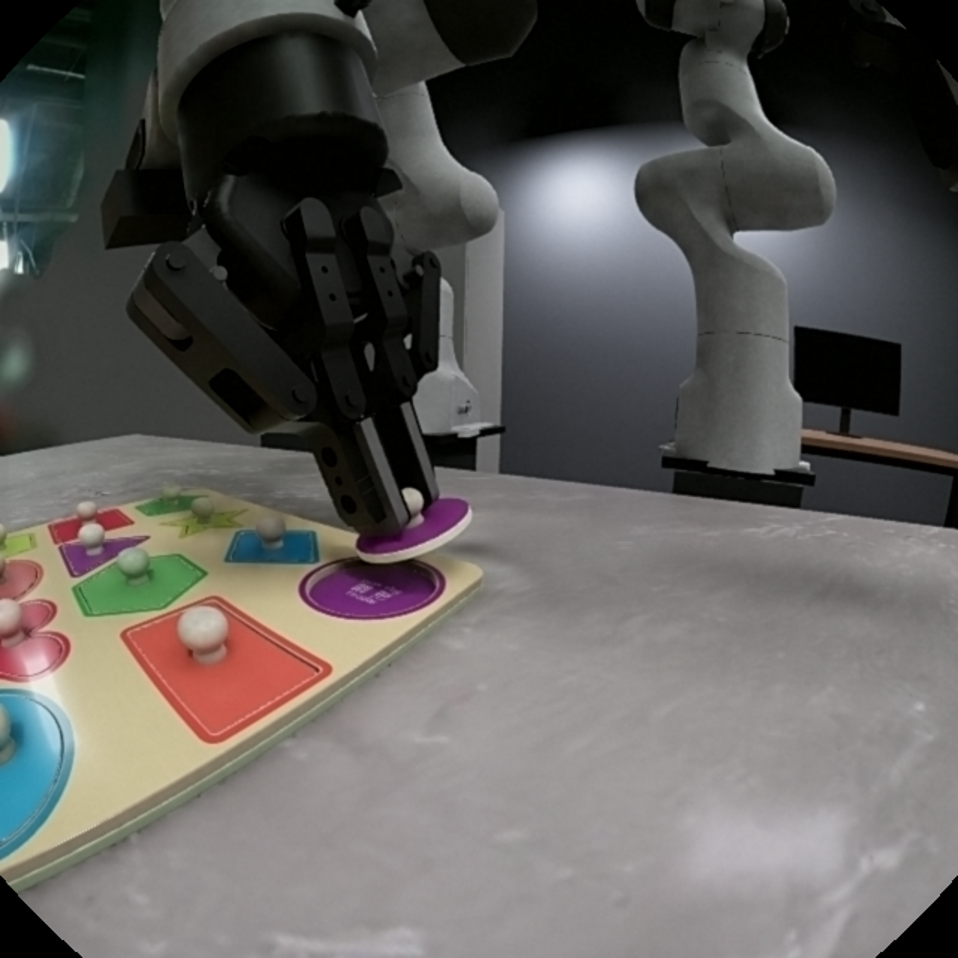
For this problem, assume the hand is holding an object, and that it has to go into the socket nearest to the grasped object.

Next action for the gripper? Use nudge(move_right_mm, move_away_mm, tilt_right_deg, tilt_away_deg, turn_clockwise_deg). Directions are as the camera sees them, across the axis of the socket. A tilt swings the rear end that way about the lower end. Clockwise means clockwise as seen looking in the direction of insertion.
nudge(-15.4, -12.9, 18, 1, 0)
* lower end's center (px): [414, 531]
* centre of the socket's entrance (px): [371, 582]
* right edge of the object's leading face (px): [471, 511]
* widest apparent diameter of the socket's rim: 129 px
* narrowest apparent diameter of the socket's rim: 57 px
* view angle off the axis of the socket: 65°
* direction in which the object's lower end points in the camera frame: [0.28, 0.92, 0.28]
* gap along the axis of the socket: 13 mm
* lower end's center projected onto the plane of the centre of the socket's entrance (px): [415, 565]
